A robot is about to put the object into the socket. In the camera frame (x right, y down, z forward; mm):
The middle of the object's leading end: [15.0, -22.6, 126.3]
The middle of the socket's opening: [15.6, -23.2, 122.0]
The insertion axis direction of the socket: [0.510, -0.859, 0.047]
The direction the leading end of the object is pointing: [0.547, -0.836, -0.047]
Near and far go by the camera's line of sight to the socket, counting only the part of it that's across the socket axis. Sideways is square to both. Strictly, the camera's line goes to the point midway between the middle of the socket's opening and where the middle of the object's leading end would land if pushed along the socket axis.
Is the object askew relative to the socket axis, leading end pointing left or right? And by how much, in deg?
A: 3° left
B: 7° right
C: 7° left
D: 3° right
D
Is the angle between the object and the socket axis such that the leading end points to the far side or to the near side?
Near side
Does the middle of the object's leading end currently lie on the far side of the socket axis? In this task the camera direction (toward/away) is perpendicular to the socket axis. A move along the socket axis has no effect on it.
Yes
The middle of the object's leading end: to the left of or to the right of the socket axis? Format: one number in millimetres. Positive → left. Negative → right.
0.3
